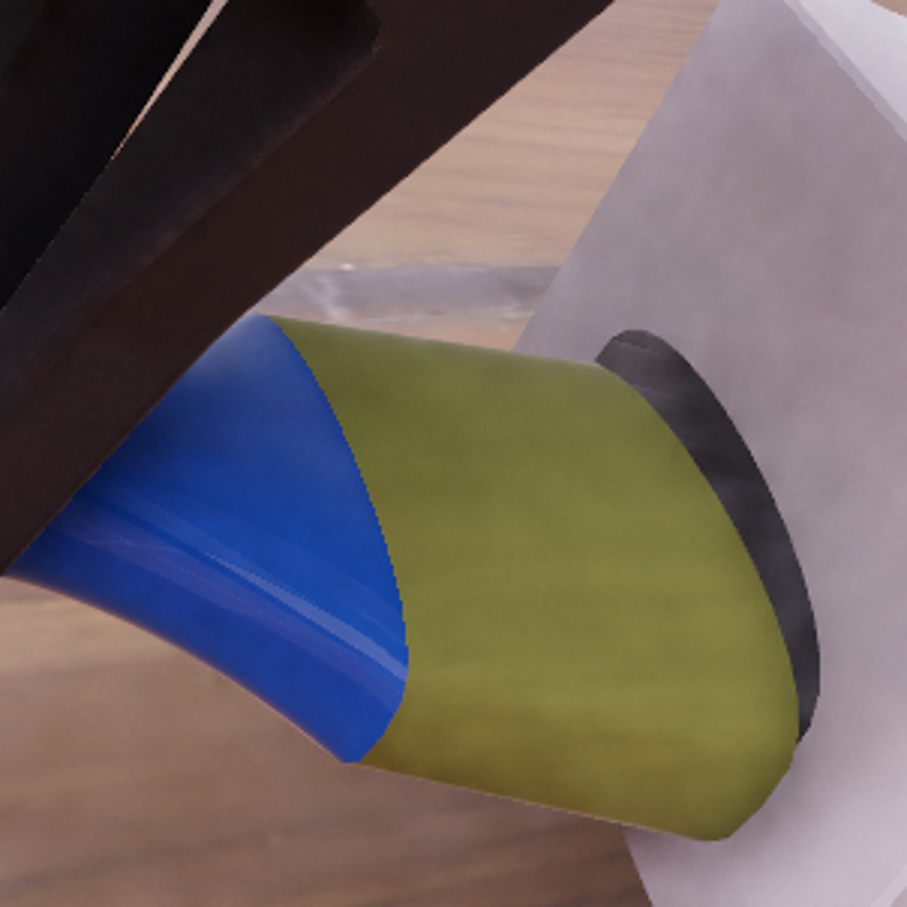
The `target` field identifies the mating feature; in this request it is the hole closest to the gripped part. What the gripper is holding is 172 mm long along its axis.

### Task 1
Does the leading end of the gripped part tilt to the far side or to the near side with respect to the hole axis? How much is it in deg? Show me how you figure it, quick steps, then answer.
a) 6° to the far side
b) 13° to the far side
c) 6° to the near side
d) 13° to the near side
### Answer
Leading end at [636, 584]
50 mm back along its center line: [162, 523]
If it were straight, that would be at [142, 495]
The difference has a component of 21.7 px to the near side
At about 4.48 px/mm, that's 21.7 / 4.48 = 4.8 mm
Its back end leans asin(4.8 / 50) = 6° that way, so its leading end points to the far side
So: a

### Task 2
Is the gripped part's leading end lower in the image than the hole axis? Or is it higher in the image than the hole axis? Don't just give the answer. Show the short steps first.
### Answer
Leading end at [636, 584], hole at [672, 549]
Gap along the axis ≈ 2.9 mm
Pushed straight in, it lands at [659, 588]
Its miss has a component of 40.8 px toward the bottom of the picture
Scale that way ≈ 10.28 px/mm
Offset = 40.8 / 10.28 = 4.0 mm
So: Lower

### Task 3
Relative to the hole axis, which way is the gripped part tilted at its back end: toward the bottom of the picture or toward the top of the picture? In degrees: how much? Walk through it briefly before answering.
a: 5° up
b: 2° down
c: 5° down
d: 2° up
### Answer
Leading end at [636, 584]
50 mm back along its center line: [162, 523]
If it were straight, that would be at [142, 495]
The difference has a component of 23.6 px toward the bottom of the picture
At about 12.57 px/mm, that's 23.6 / 12.57 = 1.9 mm
Its back end leans asin(1.9 / 50) = 2° that way, so its leading end points toward the top of the picture
So: b

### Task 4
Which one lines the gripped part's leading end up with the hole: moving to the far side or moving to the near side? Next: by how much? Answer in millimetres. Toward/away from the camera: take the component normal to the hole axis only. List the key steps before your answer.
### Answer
Leading end at [636, 584], hole at [672, 549]
Gap along the axis ≈ 2.9 mm
Pushed straight in, it lands at [659, 588]
Its miss has a component of 4.8 px to the far side
Scale that way ≈ 6.1 px/mm
Offset = 4.8 / 6.1 = 0.8 mm
So: Near side, 0.8 mm

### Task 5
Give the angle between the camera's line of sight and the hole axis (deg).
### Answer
53°

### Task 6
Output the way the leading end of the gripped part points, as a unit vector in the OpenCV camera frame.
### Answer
[0.75, 0.15, 0.64]
